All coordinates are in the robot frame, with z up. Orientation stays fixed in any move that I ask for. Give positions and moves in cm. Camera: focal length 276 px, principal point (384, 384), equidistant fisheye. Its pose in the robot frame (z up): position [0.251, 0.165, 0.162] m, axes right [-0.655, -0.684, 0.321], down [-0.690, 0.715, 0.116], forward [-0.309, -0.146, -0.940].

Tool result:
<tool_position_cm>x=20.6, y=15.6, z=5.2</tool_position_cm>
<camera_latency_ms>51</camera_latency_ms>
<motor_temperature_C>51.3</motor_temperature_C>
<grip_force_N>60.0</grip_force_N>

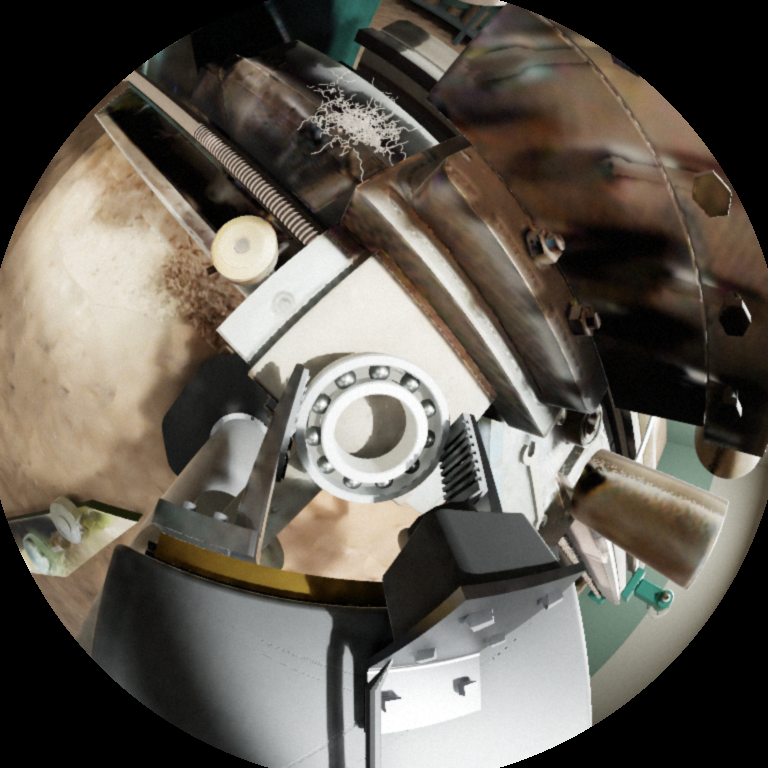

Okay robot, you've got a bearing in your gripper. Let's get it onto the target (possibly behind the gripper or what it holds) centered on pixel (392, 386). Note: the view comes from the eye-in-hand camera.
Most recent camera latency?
51 ms
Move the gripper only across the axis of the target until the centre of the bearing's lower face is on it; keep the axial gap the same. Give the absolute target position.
x=20.6, y=13.3, z=5.2
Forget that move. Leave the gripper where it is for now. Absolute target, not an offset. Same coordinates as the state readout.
x=20.6, y=15.6, z=5.2
